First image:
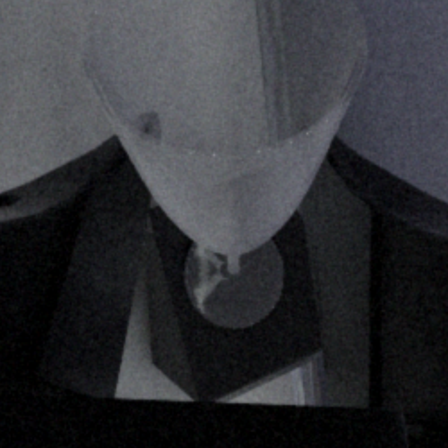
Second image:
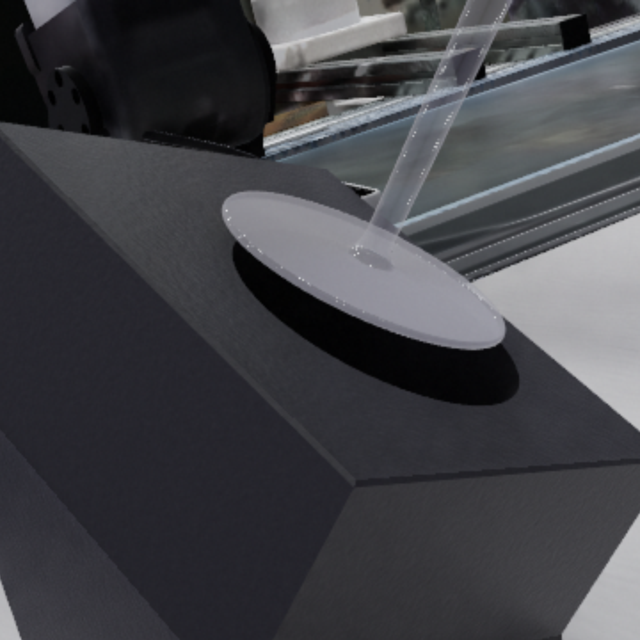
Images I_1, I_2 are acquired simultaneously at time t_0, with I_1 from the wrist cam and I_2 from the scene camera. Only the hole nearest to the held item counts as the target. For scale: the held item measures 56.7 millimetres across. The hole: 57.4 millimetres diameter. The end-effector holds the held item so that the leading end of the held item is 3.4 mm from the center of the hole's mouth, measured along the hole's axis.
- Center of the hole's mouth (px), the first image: [231, 256]
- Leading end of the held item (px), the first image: [233, 271]
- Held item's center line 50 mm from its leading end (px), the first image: [232, 246]
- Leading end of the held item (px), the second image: [364, 271]
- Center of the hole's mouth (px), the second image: [378, 313]
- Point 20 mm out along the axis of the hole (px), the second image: [428, 217]
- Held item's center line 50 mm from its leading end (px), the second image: [484, 13]
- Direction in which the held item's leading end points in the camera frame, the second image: [-0.41, 0.82, 0.40]
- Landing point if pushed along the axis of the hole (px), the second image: [356, 287]
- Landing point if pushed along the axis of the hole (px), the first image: [233, 272]
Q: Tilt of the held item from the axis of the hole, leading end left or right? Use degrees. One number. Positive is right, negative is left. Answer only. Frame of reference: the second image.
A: 1
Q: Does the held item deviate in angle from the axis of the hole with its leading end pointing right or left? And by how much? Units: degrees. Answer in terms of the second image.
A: Right, 1 degree
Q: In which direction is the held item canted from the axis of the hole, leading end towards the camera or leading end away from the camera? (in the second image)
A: Towards
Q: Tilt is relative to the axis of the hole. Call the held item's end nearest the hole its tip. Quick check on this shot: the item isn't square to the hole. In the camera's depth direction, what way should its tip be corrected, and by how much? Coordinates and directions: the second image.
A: Away from the camera, 3°
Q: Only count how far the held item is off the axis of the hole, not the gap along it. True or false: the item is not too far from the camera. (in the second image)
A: False
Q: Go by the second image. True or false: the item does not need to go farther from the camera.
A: True
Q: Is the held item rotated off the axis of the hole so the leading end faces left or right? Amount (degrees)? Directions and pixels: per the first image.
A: 0 degrees
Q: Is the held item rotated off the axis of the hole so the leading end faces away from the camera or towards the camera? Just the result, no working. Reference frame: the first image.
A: Away
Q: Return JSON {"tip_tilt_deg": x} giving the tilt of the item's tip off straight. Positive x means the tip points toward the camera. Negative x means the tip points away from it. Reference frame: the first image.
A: {"tip_tilt_deg": -3}
